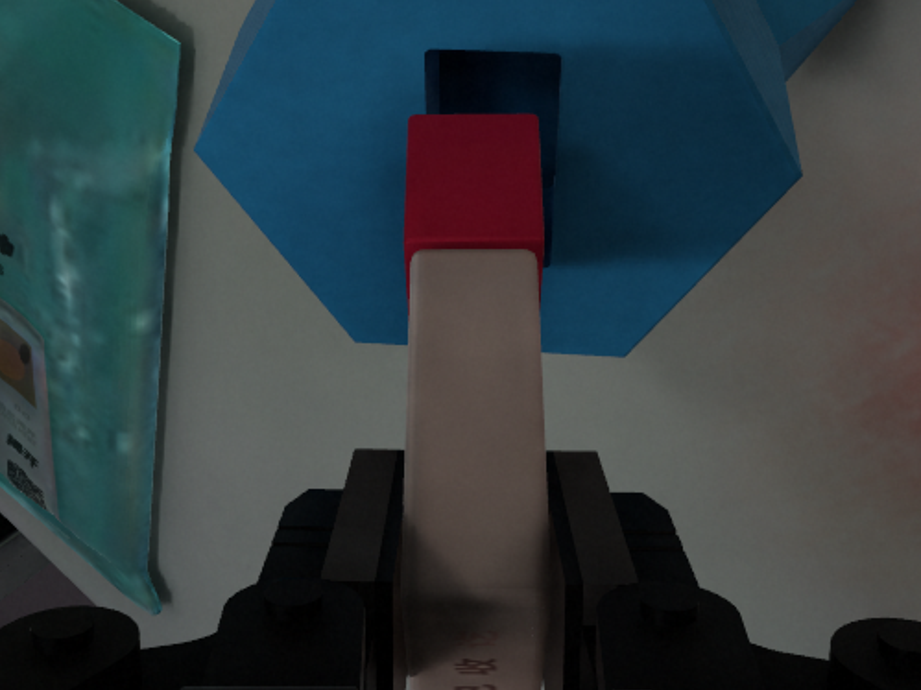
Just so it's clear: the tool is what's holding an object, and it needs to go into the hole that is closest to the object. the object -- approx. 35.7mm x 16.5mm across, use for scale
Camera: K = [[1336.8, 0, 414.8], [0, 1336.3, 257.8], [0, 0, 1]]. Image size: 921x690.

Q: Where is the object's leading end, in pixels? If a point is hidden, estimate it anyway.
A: (472, 204)
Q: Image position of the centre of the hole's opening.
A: (491, 165)
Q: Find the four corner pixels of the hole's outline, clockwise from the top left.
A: (424, 48), (562, 53), (550, 268), (429, 262)
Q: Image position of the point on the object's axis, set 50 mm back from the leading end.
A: (474, 540)
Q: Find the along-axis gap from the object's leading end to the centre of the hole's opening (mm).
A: 7 mm
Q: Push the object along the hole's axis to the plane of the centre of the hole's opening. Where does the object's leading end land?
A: (476, 173)
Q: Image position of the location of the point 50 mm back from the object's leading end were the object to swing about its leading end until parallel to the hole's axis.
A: (439, 492)
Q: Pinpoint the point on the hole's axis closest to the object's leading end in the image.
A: (488, 195)
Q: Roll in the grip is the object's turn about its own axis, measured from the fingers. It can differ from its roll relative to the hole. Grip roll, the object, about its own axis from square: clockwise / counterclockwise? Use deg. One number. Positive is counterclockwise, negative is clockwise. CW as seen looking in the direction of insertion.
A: 1
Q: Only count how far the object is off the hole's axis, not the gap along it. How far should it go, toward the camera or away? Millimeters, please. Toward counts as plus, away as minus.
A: +2 mm
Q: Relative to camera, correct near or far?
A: Near
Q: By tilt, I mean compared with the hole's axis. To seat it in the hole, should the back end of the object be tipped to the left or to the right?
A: left
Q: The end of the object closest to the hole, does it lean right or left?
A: It leans left.
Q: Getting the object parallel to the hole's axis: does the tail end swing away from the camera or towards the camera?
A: Towards
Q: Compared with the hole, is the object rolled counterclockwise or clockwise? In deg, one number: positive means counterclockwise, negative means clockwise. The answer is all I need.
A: 0
